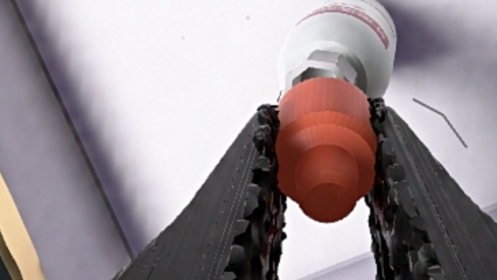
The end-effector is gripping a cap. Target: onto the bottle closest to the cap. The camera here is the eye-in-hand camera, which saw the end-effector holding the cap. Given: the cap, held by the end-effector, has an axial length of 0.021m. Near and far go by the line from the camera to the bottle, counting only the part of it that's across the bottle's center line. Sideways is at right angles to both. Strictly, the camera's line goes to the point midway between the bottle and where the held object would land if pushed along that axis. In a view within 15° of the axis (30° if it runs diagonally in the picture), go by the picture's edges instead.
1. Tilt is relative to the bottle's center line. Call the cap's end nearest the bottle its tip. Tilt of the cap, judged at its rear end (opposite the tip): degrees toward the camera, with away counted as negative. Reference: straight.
-4°
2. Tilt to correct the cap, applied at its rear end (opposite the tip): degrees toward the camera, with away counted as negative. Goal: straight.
4°
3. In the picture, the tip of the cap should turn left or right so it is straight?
right
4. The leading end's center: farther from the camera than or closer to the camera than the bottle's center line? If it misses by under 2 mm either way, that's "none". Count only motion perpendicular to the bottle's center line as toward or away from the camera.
none
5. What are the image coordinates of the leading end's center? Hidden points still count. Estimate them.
[324, 124]
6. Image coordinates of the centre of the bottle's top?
[317, 95]
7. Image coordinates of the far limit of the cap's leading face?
[303, 167]
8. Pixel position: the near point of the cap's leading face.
[346, 80]
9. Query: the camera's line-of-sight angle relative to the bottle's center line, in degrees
20°
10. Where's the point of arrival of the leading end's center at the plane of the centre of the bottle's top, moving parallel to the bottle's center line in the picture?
[331, 108]
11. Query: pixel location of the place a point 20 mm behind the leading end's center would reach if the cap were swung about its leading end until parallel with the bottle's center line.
[302, 176]
